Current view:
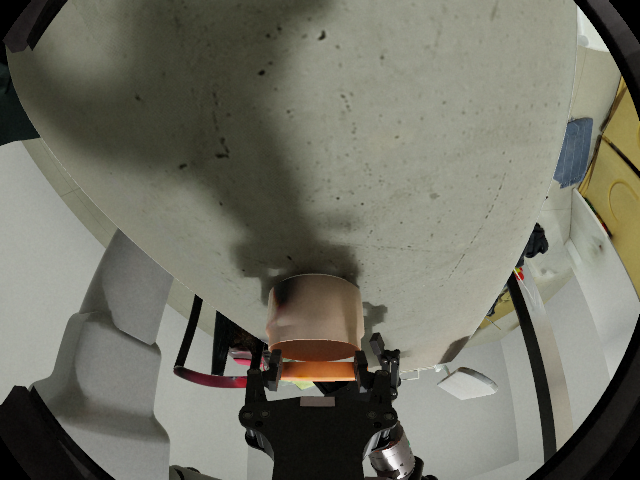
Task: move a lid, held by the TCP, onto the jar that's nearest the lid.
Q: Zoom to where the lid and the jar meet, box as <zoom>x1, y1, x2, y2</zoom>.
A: <zoom>250, 270, 410, 430</zoom>
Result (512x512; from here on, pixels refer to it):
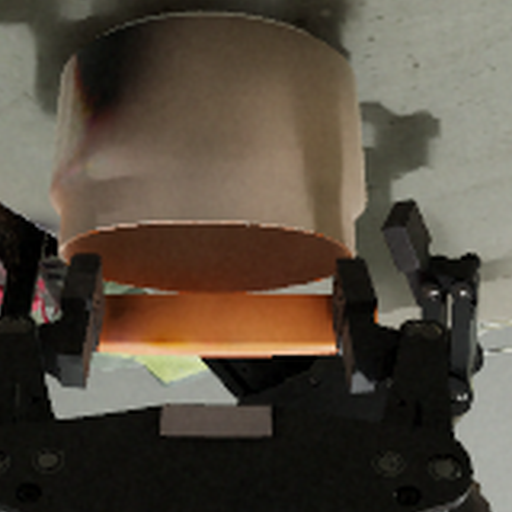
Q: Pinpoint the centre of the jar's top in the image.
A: [206, 263]
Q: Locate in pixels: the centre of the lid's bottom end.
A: [221, 307]
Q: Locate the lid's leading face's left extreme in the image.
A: [66, 302]
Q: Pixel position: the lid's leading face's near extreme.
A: [222, 292]
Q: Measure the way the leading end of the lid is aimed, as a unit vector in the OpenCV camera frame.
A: [0.00, -0.84, 0.54]
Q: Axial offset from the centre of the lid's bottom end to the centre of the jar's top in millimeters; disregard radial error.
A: 10.2 mm
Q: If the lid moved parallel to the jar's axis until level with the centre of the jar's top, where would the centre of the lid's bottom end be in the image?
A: [221, 274]
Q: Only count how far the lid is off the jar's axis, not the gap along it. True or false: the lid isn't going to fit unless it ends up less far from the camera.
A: True
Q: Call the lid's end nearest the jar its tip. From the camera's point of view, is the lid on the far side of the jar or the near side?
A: The far side
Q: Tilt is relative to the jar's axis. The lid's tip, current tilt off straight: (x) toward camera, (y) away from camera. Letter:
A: x
